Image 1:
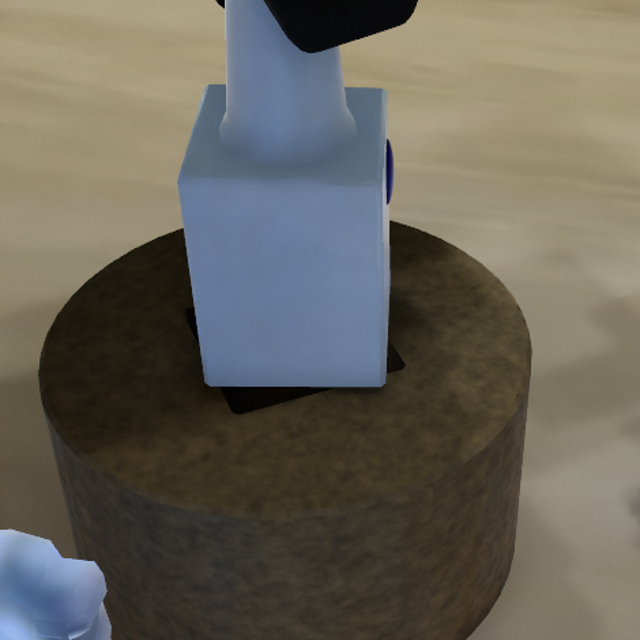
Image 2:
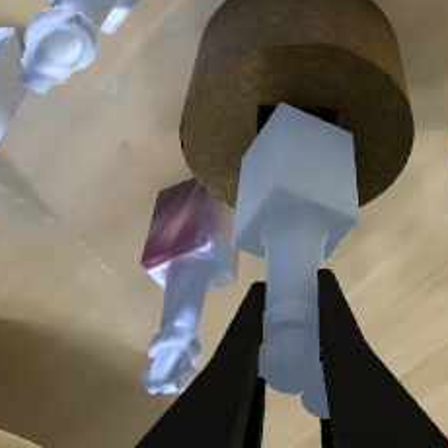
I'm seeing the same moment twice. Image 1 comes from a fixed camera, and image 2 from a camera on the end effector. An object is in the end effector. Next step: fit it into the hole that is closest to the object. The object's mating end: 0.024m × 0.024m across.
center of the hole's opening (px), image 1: [292, 338]
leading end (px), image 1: [302, 333]
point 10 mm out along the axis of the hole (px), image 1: [288, 281]
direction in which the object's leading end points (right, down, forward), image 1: [-0.06, 0.78, 0.63]
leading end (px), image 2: [297, 145]
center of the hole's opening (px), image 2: [298, 140]
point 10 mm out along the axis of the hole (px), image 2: [297, 164]
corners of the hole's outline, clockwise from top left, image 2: [258, 103], [345, 109], [335, 174], [253, 169]
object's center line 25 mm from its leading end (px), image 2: [295, 209]
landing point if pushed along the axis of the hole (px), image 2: [297, 144]
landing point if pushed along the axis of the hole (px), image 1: [302, 336]
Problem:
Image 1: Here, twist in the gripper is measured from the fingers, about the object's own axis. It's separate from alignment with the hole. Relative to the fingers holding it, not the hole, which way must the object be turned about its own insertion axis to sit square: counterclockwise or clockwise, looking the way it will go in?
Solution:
Counterclockwise
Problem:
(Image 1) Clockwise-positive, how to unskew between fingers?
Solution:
-30°
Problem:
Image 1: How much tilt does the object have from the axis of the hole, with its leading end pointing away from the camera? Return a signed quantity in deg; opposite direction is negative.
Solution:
1
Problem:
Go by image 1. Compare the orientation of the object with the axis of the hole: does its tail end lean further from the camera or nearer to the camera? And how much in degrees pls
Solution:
nearer, 1 degree
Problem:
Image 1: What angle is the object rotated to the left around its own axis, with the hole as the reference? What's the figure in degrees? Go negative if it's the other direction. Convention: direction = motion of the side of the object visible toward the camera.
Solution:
25
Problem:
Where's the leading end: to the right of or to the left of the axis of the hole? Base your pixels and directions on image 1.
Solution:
right
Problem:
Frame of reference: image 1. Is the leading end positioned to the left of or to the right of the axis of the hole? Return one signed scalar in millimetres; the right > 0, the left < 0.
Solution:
2
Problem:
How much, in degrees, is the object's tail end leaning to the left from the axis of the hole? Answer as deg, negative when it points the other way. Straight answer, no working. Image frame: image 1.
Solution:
1
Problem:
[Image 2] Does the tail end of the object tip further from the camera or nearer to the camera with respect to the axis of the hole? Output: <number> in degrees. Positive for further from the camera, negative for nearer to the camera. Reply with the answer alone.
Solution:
-1
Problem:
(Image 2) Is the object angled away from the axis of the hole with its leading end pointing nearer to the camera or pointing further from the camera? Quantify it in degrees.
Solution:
further, 1 degree
